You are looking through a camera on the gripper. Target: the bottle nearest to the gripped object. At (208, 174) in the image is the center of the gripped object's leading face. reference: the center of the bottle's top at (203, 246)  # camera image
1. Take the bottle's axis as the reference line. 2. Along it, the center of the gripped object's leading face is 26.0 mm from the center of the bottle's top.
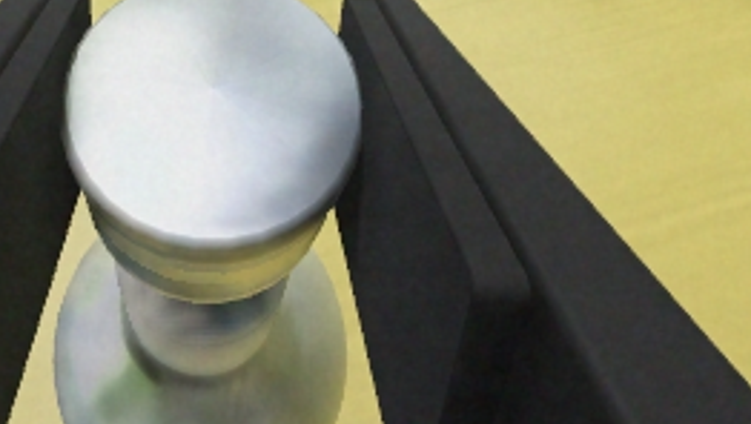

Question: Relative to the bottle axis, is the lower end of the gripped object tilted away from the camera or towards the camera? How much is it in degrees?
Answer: Away, 4°
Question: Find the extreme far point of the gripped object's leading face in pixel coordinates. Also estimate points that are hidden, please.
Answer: (211, 69)
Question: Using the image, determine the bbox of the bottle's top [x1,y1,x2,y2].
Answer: [114, 163, 292, 345]
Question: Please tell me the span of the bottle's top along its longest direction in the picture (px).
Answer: 185 px
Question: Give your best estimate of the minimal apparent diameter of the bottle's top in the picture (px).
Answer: 177 px
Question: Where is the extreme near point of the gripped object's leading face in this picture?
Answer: (204, 305)
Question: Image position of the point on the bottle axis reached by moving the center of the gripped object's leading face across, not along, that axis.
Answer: (205, 173)
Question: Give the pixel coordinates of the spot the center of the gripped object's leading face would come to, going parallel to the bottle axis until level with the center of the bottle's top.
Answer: (205, 246)
